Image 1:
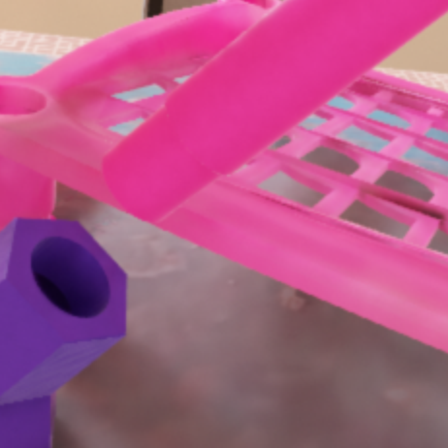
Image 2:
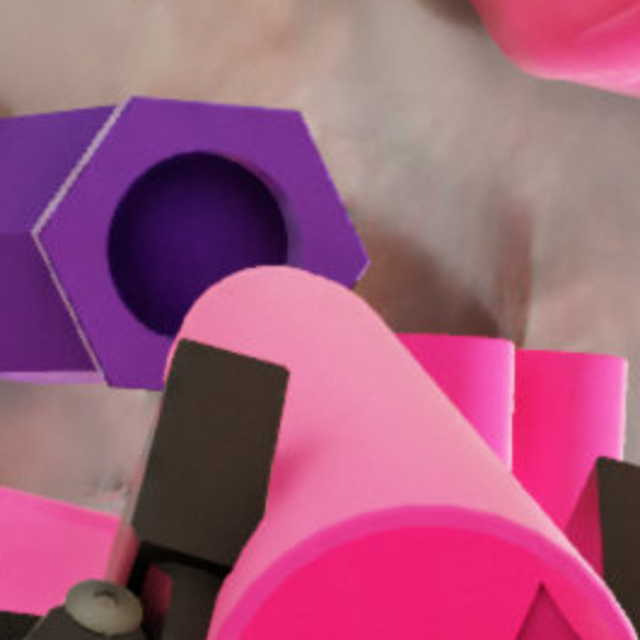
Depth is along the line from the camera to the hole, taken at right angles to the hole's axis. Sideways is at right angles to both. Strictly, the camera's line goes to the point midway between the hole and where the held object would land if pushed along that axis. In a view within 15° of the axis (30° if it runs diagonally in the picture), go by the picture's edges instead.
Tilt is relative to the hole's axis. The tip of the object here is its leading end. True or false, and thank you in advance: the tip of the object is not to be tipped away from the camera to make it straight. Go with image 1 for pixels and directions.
False

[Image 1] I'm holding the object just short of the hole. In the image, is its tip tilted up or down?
Up

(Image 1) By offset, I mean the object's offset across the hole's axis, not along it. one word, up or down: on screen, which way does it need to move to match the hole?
down

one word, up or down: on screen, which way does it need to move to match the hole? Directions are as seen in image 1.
down

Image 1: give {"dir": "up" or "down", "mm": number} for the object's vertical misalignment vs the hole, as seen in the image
{"dir": "up", "mm": 6.7}

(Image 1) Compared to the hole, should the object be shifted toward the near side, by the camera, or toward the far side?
Toward the near side, 12.2 mm.
